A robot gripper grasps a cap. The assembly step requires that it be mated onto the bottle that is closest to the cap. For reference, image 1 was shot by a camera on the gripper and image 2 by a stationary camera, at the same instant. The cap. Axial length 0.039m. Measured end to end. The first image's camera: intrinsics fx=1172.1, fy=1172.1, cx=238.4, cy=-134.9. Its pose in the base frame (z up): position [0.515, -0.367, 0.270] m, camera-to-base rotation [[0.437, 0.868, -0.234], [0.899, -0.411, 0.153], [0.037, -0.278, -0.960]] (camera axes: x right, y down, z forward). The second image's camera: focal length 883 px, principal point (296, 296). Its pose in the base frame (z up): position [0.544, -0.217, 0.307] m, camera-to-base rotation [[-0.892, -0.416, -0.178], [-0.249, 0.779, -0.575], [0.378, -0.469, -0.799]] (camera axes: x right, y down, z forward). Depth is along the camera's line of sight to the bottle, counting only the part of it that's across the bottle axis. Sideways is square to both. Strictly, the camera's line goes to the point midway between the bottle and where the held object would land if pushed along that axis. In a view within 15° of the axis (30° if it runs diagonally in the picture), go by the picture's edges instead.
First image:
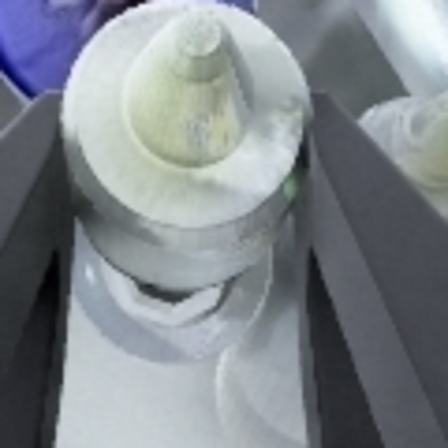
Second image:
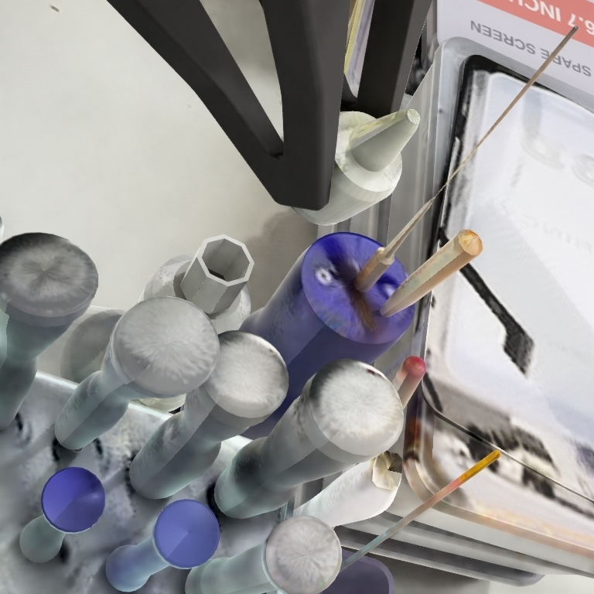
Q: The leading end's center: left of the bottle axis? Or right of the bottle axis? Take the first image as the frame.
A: right
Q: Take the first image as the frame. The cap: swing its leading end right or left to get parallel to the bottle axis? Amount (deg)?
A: right, 1°
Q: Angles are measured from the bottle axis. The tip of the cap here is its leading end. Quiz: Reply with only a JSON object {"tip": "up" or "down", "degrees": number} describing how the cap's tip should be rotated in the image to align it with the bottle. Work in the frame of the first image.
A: {"tip": "up", "degrees": 15}
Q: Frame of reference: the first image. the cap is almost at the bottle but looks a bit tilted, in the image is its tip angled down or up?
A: its tip is angled down.
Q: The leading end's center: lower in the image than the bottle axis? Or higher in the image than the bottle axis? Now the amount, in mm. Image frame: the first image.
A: higher, 10.3 mm
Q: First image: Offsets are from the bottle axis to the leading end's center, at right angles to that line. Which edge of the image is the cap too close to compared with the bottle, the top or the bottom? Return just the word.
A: top
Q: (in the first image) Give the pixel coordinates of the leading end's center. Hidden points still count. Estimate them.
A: (180, 177)
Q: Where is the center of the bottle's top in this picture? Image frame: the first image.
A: (169, 259)
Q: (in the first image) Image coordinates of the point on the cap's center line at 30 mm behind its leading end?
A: (185, 71)
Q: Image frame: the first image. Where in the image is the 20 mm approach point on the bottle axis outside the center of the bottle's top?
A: (166, 266)
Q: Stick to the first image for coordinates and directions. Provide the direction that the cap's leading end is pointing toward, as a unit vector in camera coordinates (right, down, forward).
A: [-0.06, 0.51, 0.86]
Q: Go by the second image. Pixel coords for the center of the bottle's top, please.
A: (226, 259)
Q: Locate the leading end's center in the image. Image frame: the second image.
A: (317, 183)
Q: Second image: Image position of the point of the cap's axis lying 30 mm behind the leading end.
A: (390, 134)
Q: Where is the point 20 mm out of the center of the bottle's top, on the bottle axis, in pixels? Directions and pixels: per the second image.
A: (248, 224)
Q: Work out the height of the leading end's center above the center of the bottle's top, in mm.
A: 54.5 mm
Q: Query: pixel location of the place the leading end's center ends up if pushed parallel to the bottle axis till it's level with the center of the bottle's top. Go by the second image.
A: (244, 287)
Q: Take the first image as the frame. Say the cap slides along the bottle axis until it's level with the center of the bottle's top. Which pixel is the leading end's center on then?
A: (184, 185)
